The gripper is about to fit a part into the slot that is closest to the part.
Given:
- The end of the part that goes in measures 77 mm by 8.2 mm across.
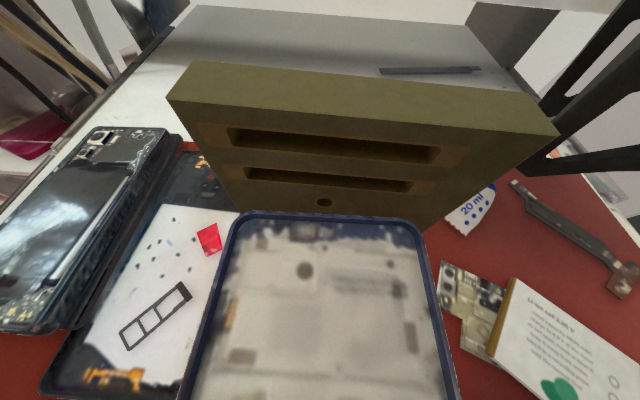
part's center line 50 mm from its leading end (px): (321, 367)
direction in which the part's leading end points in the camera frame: [0.05, -0.85, 0.53]
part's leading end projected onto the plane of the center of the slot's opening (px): (328, 183)
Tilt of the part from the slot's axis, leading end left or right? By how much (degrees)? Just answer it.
left, 1 deg
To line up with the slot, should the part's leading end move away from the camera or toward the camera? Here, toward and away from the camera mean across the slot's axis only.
toward
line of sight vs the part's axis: 63 deg
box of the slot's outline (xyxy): [241, 166, 416, 192]
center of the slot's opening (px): (328, 180)
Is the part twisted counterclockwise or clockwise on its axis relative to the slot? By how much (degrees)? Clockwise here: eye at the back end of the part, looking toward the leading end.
counterclockwise, 3 deg
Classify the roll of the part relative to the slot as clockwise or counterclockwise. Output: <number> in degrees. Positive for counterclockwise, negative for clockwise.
+3
